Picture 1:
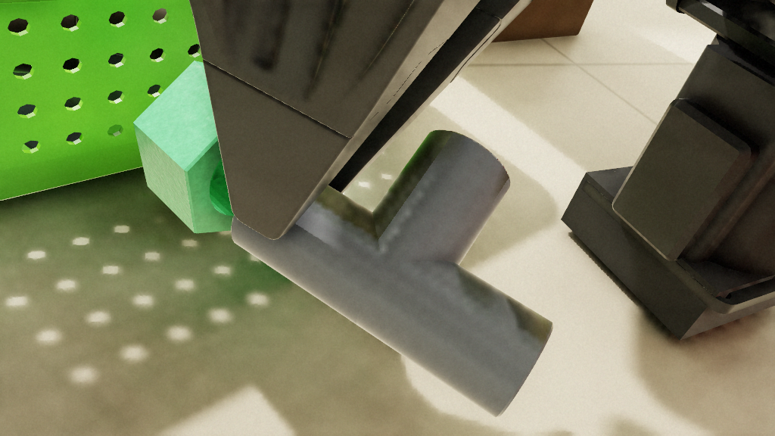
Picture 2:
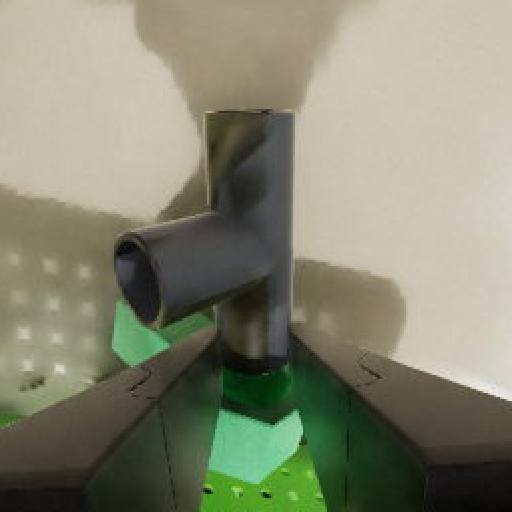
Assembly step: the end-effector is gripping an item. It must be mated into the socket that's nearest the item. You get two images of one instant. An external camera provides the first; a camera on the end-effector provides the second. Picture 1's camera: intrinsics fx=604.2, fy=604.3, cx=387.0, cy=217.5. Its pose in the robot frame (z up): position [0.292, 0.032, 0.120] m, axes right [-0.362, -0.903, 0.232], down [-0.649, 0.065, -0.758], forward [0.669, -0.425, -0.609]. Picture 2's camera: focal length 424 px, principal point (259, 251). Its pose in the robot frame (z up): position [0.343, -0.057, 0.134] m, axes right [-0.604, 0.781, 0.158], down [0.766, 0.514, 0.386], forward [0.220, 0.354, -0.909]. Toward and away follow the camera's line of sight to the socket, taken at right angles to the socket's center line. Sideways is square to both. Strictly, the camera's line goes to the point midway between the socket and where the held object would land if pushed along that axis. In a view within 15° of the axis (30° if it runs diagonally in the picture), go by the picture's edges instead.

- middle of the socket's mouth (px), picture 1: (253, 173)
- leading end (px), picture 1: (263, 202)
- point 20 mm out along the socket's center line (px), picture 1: (314, 225)
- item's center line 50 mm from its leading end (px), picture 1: (459, 328)
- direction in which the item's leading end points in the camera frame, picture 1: [-0.83, -0.51, 0.23]
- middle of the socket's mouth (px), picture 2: (251, 377)
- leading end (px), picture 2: (254, 353)
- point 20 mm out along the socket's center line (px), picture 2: (267, 315)
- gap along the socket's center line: 4.7 mm
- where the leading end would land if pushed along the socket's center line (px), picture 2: (250, 366)
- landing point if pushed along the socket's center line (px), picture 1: (249, 190)
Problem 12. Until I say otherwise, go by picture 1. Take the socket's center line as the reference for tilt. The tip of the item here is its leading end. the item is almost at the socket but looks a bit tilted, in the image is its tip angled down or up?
its tip is angled down.
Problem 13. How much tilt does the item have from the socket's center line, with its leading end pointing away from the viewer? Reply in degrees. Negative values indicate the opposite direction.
-11
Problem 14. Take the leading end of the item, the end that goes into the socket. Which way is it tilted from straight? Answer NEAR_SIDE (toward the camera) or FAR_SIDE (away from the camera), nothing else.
NEAR_SIDE
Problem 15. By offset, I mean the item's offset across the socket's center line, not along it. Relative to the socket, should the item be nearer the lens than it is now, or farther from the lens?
Nearer
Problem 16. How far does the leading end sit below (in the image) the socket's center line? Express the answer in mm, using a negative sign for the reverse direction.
3.5
